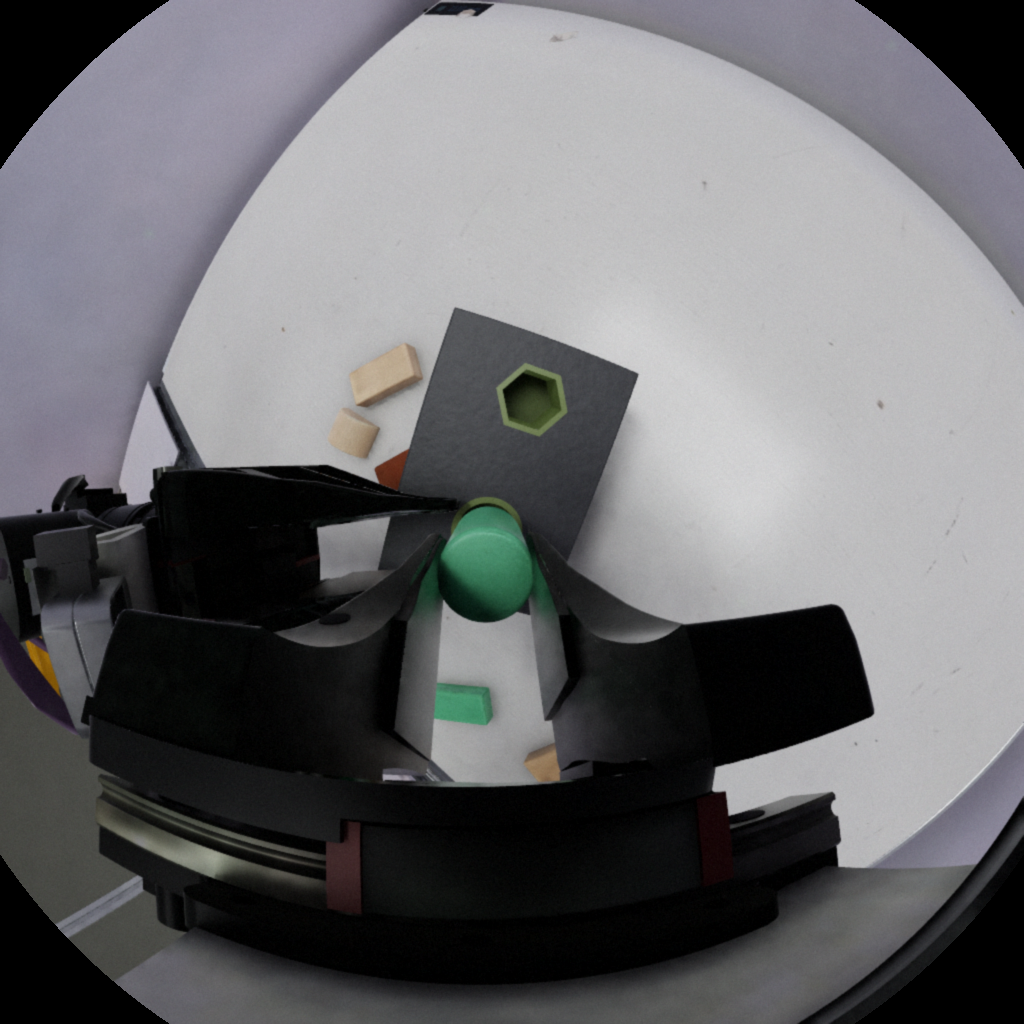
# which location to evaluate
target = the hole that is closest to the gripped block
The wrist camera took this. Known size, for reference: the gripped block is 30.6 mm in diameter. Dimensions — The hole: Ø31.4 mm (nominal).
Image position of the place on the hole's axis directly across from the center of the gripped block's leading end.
[486, 557]
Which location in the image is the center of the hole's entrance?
[486, 531]
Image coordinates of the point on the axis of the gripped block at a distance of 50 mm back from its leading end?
[486, 567]
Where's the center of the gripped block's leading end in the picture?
[487, 540]
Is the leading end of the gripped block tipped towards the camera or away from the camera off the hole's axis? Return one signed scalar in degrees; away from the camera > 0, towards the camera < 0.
+10
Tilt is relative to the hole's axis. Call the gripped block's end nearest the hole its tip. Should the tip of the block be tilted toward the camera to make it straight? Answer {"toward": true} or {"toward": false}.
{"toward": true}
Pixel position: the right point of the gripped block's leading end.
[522, 540]
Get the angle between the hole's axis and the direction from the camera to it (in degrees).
20°
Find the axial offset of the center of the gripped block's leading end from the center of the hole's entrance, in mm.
34 mm
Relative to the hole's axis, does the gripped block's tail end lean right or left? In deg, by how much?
Left, 1°
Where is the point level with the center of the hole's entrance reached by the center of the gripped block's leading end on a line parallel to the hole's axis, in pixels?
[487, 517]
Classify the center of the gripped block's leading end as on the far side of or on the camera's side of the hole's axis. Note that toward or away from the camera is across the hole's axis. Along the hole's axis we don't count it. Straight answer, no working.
Camera's side
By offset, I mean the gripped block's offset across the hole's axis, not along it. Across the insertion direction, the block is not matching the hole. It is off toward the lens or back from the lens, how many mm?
Toward the lens, 8 mm.
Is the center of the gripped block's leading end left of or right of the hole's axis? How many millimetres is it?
0 mm
